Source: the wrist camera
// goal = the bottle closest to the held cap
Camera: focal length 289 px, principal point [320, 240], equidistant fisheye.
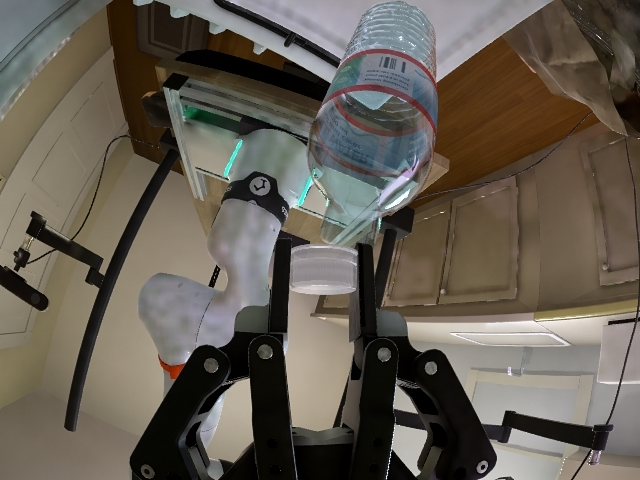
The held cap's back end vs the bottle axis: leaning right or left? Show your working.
Leading end at [323, 253]
10 mm back along its center line: [322, 278]
If it were straight, that would be at [316, 277]
The difference has a component of 6.6 px right
At about 2.54 px/mm, that's 6.6 / 2.54 = 2.6 mm
Its back end leans asin(2.6 / 10) = 15° that way, so its leading end points left
=> right
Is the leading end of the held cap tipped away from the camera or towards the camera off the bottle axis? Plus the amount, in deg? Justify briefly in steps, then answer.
Leading end at [323, 253]
10 mm back along its center line: [322, 278]
If it were straight, that would be at [316, 277]
The difference has a component of 0.3 px away from the camera
At about 0.61 px/mm, that's 0.3 / 0.61 = 0.5 mm
Its back end leans asin(0.5 / 10) = 3° that way, so its leading end points towards the camera
=> towards, 3°
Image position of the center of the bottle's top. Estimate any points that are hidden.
[346, 240]
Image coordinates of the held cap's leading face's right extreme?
[358, 254]
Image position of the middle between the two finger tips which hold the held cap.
[322, 251]
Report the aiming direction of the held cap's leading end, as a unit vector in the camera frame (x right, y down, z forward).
[0.02, -0.95, 0.31]
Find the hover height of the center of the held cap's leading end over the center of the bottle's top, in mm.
8.2 mm
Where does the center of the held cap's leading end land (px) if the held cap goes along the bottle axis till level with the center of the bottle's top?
[328, 235]
